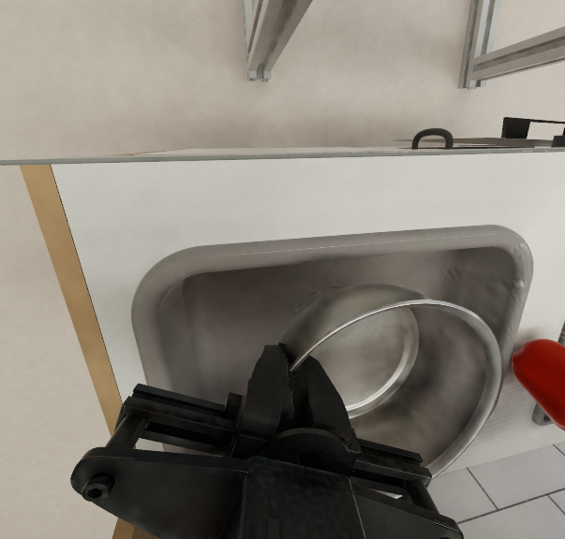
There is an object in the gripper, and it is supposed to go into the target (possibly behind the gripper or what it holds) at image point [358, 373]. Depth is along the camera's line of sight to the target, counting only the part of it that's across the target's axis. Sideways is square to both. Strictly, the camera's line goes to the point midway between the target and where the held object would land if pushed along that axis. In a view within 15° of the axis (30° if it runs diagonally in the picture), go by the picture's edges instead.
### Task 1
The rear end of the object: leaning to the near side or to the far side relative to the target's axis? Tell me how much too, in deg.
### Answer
1.3 deg to the near side
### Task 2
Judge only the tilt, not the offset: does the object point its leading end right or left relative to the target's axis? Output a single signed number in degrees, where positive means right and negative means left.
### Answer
-4.1
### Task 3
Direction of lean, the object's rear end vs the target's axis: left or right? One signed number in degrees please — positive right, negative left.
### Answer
4.1
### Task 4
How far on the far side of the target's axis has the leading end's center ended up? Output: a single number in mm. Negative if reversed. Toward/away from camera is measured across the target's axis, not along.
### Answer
-23.8
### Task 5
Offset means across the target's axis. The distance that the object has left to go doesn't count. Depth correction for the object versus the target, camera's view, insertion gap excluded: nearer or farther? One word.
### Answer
farther
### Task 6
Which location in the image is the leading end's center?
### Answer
(348, 354)
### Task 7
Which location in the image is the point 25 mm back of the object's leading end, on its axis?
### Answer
(368, 380)
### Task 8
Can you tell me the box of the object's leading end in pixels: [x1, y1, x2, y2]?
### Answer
[280, 289, 409, 411]
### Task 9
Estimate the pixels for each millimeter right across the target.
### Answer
1.6
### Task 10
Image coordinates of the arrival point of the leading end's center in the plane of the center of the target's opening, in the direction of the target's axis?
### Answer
(345, 347)
